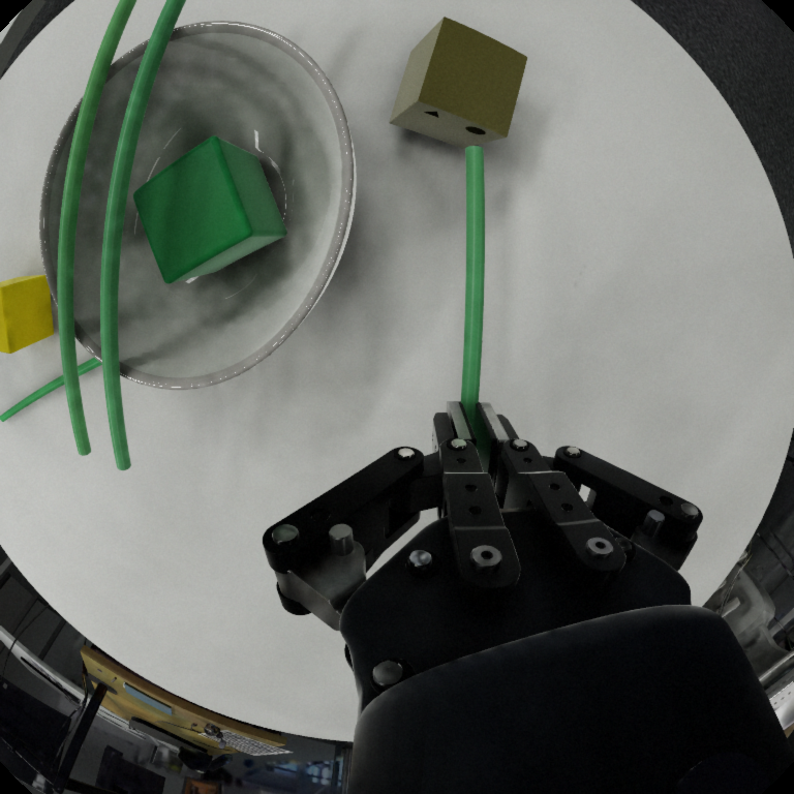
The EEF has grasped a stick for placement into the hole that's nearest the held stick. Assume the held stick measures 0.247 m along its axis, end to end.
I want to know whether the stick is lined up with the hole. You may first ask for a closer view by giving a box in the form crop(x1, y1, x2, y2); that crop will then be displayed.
crop(400, 90, 510, 200)
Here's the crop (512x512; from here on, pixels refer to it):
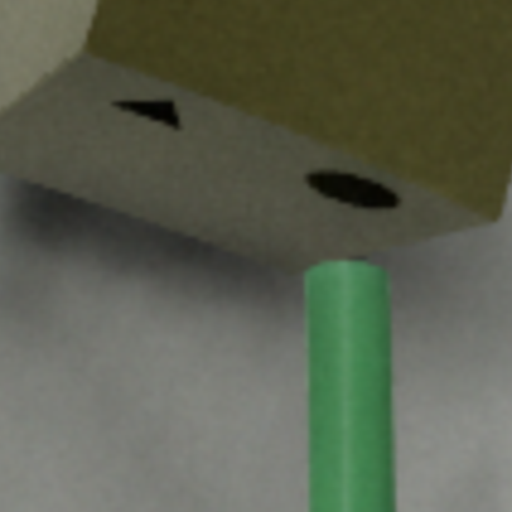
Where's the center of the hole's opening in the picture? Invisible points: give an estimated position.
(352, 190)
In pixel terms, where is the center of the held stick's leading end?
(347, 277)
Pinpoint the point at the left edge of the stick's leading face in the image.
(304, 274)
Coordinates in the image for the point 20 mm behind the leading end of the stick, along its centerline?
(350, 470)
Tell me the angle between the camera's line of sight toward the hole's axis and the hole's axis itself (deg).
71°
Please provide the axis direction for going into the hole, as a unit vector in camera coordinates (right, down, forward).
[0.25, -0.88, -0.40]
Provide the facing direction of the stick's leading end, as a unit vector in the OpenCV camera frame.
[0.02, -0.96, -0.26]
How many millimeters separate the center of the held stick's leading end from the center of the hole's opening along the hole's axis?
9.2 mm
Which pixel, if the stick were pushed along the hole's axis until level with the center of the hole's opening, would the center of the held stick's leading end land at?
(370, 193)
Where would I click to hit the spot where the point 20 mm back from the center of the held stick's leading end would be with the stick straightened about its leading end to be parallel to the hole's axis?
(294, 467)
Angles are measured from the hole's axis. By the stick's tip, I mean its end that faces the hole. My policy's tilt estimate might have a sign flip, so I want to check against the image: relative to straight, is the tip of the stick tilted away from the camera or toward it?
The tip is tilted away from the camera.
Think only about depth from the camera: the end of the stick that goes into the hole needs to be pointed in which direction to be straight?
Toward the camera
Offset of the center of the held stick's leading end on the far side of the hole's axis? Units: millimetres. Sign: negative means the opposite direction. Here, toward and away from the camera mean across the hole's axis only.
-0.5
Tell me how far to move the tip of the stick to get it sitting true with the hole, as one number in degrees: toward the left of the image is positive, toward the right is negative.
-14°
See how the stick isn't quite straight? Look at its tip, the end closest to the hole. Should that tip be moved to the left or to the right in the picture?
Right
